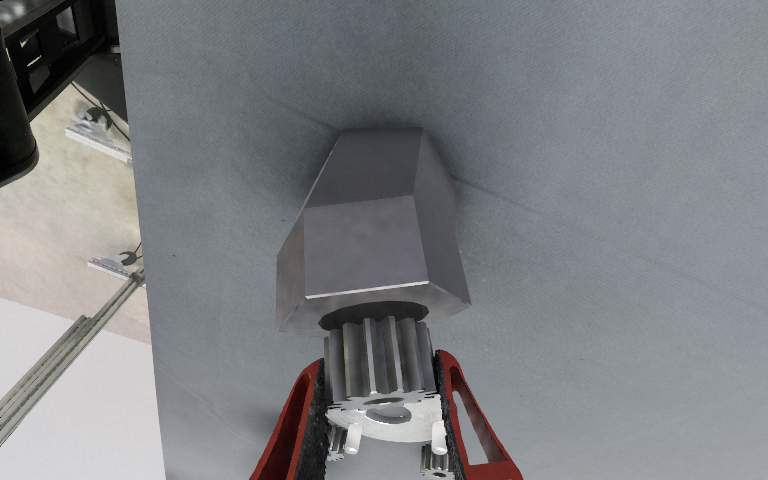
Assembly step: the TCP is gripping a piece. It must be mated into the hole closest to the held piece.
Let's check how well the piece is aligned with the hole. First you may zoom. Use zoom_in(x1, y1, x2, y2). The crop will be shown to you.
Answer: zoom_in(300, 250, 490, 440)
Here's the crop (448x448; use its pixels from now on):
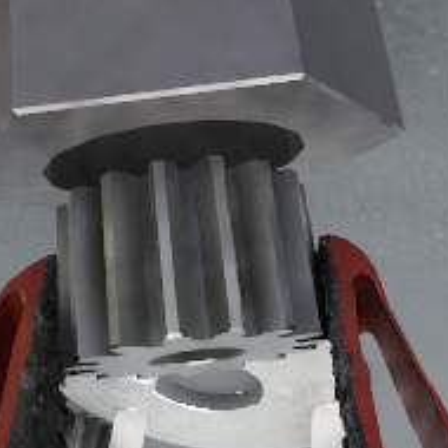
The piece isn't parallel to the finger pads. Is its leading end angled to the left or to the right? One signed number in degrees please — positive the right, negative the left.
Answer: 0
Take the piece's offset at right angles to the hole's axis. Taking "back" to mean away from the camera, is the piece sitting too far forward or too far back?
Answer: too far back
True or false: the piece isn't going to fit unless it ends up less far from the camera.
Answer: True
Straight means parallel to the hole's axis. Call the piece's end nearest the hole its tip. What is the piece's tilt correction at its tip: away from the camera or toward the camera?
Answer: The tip needs 4° toward the camera.
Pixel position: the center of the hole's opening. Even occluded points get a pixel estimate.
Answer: (175,163)
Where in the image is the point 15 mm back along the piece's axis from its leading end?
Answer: (190,289)
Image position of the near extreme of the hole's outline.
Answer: (170,122)
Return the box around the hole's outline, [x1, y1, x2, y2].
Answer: [45, 119, 303, 197]
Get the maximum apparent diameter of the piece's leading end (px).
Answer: 248
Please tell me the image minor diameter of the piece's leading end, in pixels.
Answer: 75
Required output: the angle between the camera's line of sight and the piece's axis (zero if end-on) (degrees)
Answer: 73
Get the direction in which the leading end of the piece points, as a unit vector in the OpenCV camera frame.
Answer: [-0.11, -0.85, 0.52]
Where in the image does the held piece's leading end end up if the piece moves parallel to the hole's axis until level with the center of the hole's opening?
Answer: (178,173)
